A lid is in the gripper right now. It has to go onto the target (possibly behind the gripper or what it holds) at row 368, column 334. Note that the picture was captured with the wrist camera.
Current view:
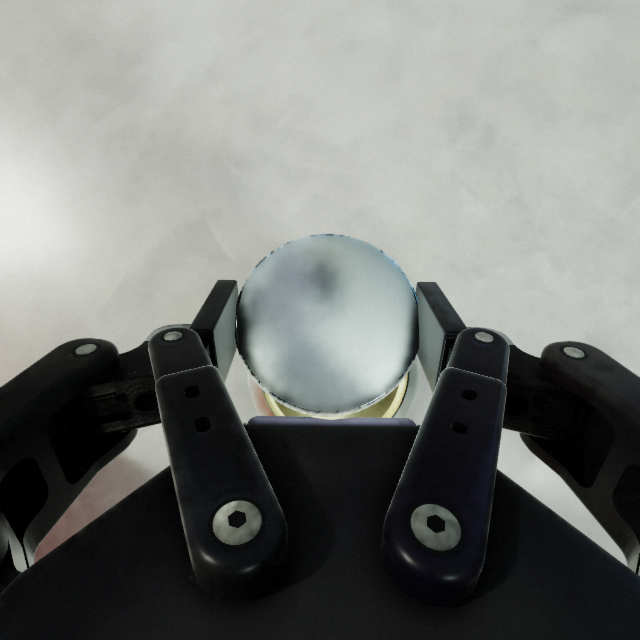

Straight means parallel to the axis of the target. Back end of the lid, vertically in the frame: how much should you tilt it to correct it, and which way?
7.5°, down
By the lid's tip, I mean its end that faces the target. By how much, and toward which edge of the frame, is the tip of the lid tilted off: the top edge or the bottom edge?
7.5° toward the bottom edge
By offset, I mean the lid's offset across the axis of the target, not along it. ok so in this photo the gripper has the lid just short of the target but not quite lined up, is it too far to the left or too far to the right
too far to the left
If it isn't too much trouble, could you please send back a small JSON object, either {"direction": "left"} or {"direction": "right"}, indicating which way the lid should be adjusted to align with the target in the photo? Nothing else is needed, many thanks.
{"direction": "right"}
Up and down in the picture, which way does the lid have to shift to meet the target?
Down
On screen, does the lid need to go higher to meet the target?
No
